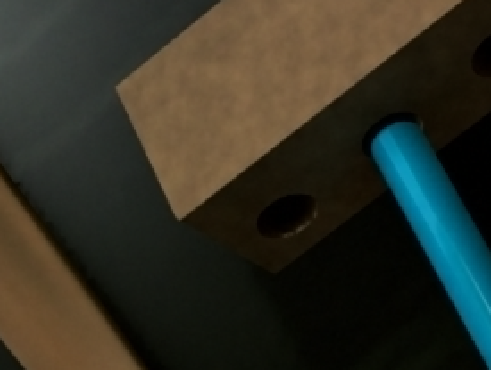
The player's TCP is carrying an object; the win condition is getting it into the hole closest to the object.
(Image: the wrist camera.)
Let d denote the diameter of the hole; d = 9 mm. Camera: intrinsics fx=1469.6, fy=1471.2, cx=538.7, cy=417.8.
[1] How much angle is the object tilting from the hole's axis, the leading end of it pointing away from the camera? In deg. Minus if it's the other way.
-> -0.2

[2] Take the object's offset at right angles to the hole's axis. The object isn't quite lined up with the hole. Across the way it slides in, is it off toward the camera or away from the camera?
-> toward

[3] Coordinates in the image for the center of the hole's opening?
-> [392, 136]

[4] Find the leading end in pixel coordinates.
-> [393, 137]

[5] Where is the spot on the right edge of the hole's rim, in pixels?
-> [422, 119]

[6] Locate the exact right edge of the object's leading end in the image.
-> [418, 123]

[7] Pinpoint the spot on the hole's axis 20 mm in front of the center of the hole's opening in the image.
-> [455, 248]

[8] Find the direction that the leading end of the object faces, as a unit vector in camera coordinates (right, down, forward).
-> [-0.45, -0.80, 0.40]

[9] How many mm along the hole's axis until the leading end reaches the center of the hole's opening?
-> 2 mm

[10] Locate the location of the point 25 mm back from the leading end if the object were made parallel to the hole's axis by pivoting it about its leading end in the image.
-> [474, 281]

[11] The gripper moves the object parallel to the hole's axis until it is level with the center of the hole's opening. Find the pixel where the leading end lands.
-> [387, 125]
